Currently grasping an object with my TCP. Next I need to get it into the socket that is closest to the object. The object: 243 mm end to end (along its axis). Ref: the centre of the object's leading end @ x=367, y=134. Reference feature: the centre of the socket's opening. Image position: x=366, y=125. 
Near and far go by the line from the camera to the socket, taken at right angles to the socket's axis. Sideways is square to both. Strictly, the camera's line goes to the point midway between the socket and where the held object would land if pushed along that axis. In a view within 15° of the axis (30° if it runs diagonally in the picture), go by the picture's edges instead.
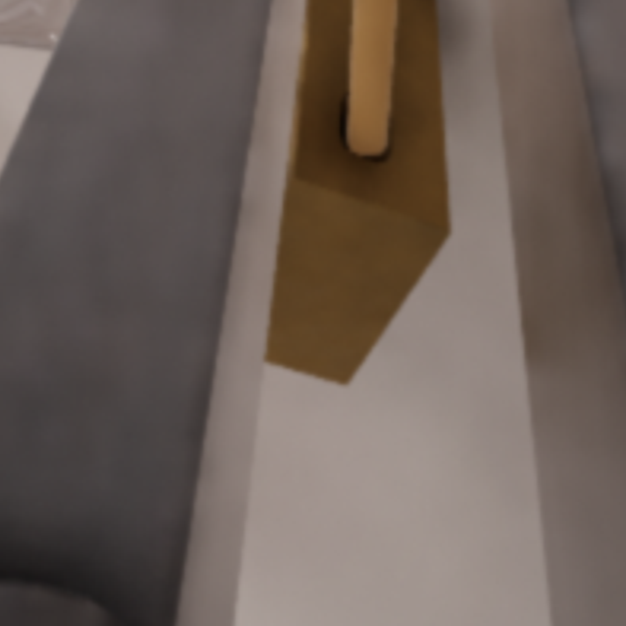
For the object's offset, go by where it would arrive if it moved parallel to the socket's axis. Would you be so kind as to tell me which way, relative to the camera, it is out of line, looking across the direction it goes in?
Toward the camera
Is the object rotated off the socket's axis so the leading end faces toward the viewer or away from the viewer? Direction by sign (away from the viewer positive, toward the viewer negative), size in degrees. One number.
+16
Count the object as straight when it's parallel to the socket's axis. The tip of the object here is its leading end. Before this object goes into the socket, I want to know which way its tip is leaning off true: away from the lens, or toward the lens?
Away from the lens
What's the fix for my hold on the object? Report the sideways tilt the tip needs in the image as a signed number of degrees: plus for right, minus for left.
-16°
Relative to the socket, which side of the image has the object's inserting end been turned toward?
Right
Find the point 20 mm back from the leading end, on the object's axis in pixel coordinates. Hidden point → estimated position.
x=371, y=57
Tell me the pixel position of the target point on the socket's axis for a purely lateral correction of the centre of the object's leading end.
x=371, y=118
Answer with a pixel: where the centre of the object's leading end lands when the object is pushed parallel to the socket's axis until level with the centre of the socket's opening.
x=362, y=142
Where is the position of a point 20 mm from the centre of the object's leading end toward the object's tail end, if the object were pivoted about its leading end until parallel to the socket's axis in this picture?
x=416, y=54
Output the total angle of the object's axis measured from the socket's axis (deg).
23
